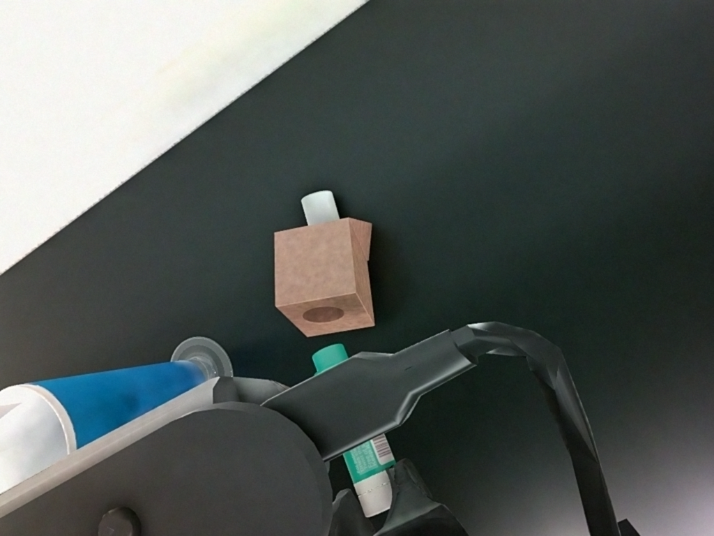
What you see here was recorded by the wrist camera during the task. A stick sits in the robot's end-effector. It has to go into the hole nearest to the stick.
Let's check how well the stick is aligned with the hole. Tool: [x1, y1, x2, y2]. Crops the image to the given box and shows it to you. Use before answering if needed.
[230, 206, 560, 536]
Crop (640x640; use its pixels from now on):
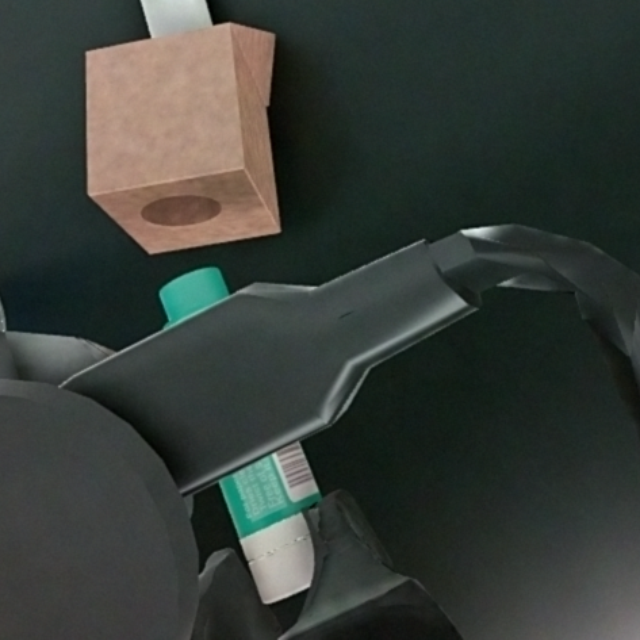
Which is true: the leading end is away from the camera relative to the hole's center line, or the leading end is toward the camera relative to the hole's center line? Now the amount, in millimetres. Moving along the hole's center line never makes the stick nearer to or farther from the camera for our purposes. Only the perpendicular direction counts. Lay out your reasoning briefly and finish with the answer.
Leading end at (189, 282), hole at (181, 211)
Gap along the axis ≈ 24.1 mm
Pushed straight in, it lands at (183, 188)
Its miss has a component of 22.6 px toward the camera
Scale that way ≈ 1.49 px/mm
Offset = 22.6 / 1.49 = 15.2 mm
Answer: toward, 15.2 mm
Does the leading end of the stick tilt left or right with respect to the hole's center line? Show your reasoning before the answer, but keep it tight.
Leading end at (189, 282)
50 mm back along its center line: (272, 494)
If it were straight, that would be at (205, 512)
The difference has a component of 68.6 px right
At about 4.72 px/mm, that's 68.6 / 4.72 = 14.5 mm
Its rear end leans asin(14.5 / 50) = 17° that way, so its leading end points left
Answer: left
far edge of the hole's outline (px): (182, 225)
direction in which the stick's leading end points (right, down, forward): [-0.38, -0.83, 0.40]
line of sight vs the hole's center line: 68 degrees
